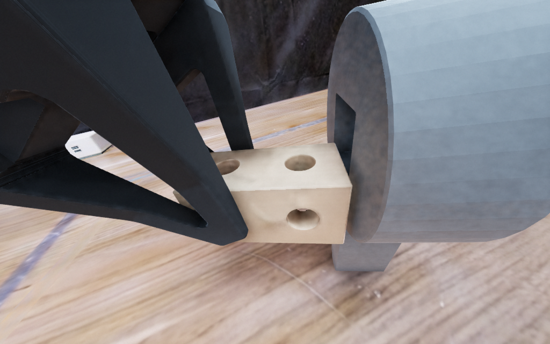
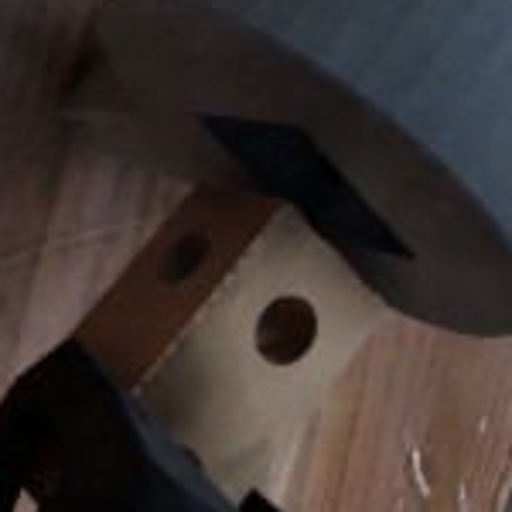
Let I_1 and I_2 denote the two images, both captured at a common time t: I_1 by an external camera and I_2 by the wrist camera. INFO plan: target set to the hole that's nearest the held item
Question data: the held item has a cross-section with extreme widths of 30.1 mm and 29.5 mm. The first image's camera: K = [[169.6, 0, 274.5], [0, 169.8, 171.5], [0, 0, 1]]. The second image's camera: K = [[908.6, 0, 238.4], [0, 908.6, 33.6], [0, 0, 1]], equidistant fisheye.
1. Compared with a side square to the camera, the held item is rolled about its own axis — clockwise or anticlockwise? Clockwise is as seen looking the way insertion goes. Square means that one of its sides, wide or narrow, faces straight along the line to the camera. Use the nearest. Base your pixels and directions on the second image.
Clockwise
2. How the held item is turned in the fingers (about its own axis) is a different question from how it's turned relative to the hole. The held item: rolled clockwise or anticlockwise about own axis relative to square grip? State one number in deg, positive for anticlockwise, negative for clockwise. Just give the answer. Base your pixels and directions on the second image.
-1
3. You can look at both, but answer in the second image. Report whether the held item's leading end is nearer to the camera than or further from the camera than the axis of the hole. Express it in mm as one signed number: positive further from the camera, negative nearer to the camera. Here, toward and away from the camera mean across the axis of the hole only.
21.6
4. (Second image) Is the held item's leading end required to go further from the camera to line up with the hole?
No
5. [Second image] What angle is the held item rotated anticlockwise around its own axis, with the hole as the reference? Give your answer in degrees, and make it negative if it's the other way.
1
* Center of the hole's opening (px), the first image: [341, 138]
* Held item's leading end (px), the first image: [339, 190]
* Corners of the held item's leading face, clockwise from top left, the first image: [335, 141], [353, 185], [344, 244], [332, 193]
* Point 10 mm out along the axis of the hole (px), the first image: [317, 141]
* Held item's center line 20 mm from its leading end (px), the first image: [291, 192]
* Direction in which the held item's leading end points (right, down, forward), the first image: [0.98, -0.05, -0.17]
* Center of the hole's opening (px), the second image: [300, 184]
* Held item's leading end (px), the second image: [291, 242]
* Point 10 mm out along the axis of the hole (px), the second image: [261, 234]
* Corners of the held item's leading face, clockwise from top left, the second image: [198, 178], [290, 199], [390, 307], [292, 275]
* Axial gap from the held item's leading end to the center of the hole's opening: 3.0 mm
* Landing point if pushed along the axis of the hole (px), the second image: [301, 228]
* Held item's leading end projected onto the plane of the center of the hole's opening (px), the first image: [347, 190]
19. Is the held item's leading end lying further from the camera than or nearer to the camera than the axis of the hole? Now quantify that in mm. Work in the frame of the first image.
4.0 mm nearer
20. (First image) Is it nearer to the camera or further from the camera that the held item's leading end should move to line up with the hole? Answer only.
Further
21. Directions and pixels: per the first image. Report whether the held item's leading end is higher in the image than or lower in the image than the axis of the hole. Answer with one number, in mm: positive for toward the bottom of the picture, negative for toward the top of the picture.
21.7
